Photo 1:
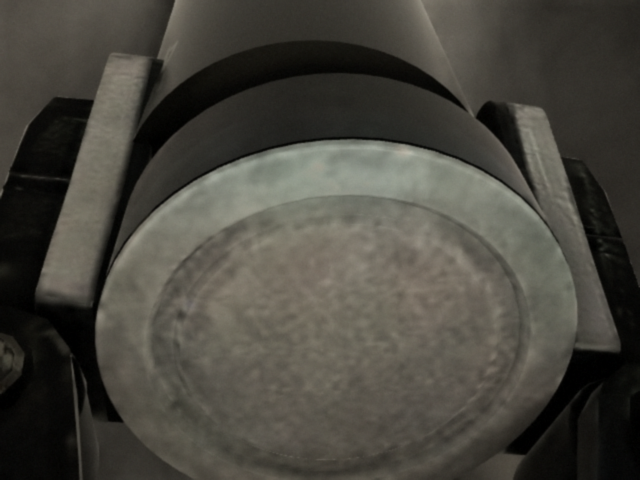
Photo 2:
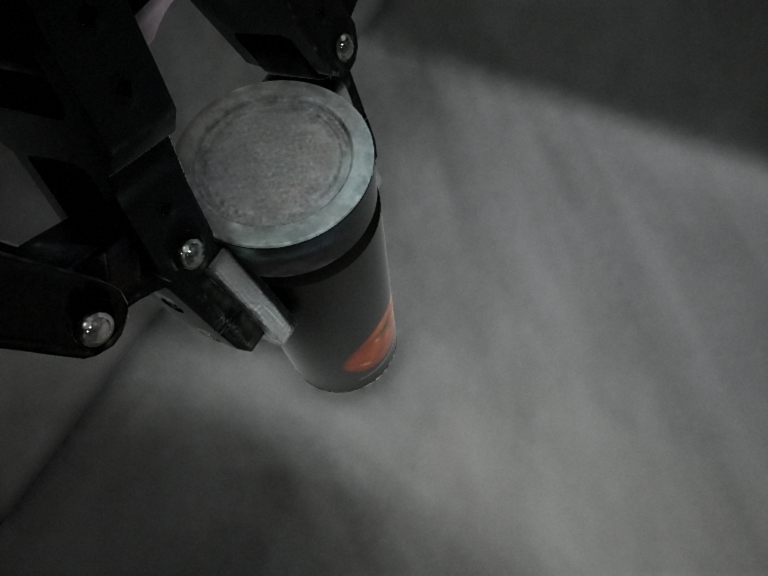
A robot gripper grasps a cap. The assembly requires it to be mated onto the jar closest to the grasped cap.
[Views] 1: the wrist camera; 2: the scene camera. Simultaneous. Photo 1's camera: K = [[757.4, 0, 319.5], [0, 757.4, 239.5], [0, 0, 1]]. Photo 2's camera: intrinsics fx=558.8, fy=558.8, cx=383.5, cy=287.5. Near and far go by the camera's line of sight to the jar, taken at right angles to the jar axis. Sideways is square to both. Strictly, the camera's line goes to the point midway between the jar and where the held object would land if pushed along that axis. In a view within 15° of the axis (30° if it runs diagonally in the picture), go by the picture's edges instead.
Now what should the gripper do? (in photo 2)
Move the cap 0.9 mm right and 1.5 mm farther from the camera. Then guide it straight on.
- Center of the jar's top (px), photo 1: (309, 220)
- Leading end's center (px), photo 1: (329, 268)
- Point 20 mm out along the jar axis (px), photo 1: (317, 353)
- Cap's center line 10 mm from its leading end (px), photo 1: (337, 337)
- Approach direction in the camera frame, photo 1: [-0.05, -0.59, 0.80]
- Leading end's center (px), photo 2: (284, 193)
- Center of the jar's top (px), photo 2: (294, 209)
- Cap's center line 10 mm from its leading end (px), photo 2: (274, 165)
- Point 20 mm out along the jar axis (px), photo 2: (274, 153)
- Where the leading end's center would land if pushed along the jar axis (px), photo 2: (292, 215)
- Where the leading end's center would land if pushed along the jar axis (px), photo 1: (325, 218)
